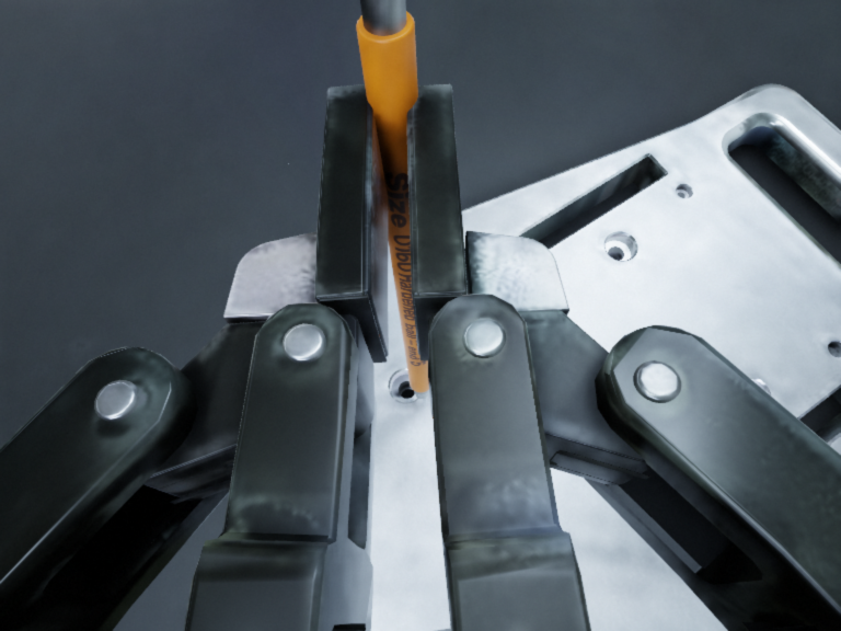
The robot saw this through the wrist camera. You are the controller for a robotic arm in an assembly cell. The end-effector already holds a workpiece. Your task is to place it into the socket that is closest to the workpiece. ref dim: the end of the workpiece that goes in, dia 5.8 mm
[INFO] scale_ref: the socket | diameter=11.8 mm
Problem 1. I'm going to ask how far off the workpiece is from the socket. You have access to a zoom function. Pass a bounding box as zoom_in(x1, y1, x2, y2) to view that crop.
zoom_in(360, 320, 490, 450)
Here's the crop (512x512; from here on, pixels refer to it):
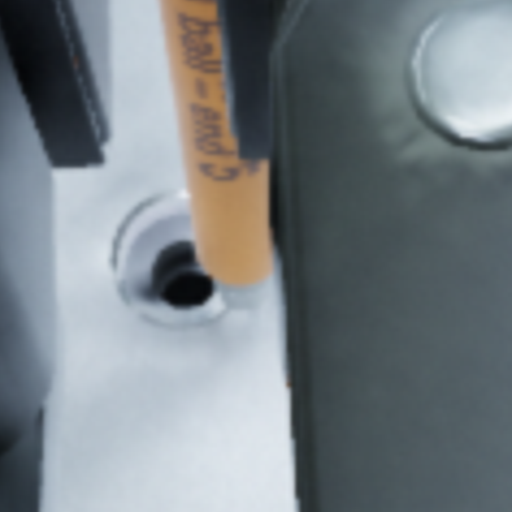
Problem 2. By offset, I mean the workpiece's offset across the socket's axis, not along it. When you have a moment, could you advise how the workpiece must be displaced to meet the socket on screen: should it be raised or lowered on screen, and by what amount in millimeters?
Raised, 4 mm
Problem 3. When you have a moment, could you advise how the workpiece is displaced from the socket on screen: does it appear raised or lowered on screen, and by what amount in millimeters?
Lowered, 4 mm
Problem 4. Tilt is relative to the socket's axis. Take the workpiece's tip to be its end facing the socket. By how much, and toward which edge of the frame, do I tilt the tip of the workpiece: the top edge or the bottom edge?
8° toward the top edge
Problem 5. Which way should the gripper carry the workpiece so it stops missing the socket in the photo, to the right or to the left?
It should carry it to the left.
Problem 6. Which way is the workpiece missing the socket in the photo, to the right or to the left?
It's missing it to the right.
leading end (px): (245, 290)
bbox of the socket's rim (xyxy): [117, 196, 246, 323]
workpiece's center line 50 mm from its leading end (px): (218, 42)
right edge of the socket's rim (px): (247, 258)
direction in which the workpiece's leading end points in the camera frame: [0.04, 0.47, 0.88]
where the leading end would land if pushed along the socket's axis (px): (246, 297)
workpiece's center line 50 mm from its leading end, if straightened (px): (226, 136)
